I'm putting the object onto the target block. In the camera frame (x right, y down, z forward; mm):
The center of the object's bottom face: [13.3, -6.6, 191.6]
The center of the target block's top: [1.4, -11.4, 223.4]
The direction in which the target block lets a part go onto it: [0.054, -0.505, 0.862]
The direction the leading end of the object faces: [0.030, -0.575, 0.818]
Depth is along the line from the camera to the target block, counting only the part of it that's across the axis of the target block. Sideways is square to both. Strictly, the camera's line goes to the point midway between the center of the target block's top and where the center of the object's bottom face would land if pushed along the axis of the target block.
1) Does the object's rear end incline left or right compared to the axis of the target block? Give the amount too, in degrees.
Right, 1°
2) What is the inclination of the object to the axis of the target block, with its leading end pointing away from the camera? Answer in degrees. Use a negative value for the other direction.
-5
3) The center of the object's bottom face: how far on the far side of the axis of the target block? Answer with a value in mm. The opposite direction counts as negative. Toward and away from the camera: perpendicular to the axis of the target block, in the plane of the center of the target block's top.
-12.3
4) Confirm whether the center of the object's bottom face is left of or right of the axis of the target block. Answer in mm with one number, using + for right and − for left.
+13.2
